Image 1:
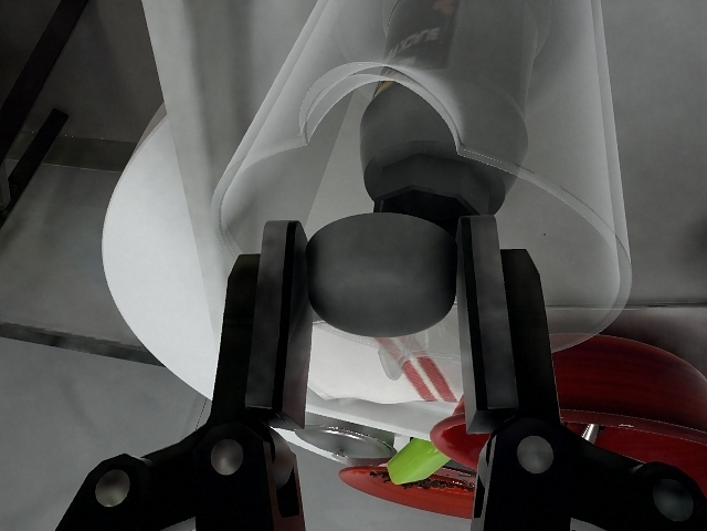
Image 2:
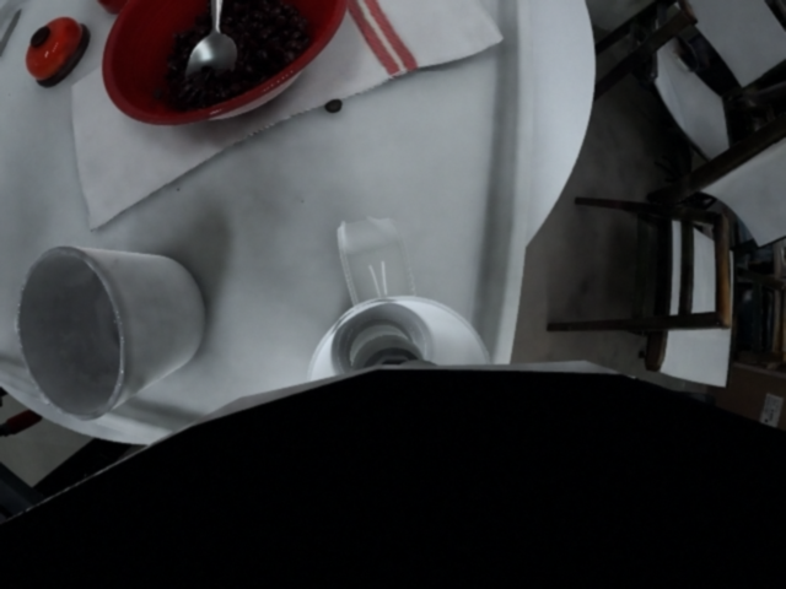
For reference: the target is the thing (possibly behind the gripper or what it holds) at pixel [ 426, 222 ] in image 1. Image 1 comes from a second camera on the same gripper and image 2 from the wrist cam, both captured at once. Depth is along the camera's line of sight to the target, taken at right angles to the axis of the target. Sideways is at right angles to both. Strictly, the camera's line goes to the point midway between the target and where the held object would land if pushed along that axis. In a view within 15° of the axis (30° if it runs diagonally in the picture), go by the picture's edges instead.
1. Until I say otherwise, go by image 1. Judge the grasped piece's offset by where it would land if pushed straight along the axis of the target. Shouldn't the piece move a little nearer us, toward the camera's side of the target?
No
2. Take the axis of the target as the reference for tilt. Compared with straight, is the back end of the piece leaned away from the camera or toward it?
Toward the camera
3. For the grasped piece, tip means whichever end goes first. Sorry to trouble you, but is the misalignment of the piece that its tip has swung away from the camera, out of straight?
Yes
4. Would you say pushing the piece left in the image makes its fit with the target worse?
Yes
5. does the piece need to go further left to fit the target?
no
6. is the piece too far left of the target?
yes
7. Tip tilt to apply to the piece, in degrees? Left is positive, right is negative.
-10.3°
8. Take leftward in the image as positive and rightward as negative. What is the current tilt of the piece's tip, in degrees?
10.3°
